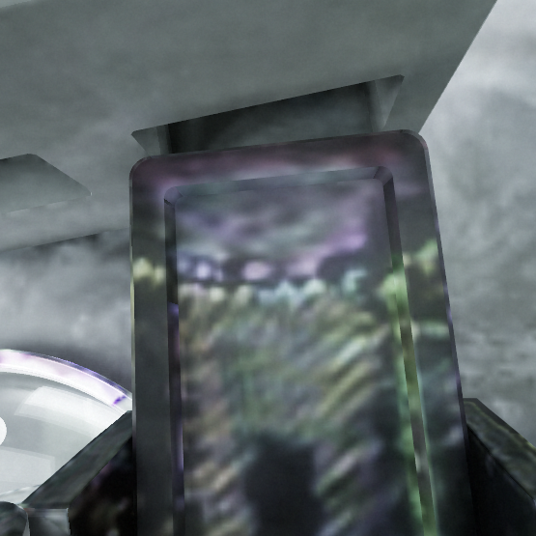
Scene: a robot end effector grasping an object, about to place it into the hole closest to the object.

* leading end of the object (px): [277, 170]
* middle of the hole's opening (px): [269, 134]
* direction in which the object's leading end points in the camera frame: [-0.06, -0.98, 0.18]
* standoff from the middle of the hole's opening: 11 mm
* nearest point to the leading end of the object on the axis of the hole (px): [279, 182]
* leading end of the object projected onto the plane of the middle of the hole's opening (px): [268, 119]
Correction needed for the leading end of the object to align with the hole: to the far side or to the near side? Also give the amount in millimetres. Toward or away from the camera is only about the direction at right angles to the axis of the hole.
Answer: 7 mm to the far side
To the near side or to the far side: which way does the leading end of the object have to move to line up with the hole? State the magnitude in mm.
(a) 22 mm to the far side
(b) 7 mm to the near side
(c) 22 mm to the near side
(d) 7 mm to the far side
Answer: d
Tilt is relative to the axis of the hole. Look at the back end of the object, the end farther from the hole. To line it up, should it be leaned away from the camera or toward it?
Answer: Away
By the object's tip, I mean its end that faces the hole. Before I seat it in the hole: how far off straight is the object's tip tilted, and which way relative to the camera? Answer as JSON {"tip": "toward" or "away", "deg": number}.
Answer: {"tip": "away", "deg": 3}
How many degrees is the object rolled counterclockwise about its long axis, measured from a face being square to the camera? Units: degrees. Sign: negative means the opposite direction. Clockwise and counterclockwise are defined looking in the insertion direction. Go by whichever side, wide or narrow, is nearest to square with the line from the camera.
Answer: 2
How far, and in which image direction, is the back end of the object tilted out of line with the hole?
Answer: 6° to the left
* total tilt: 7°
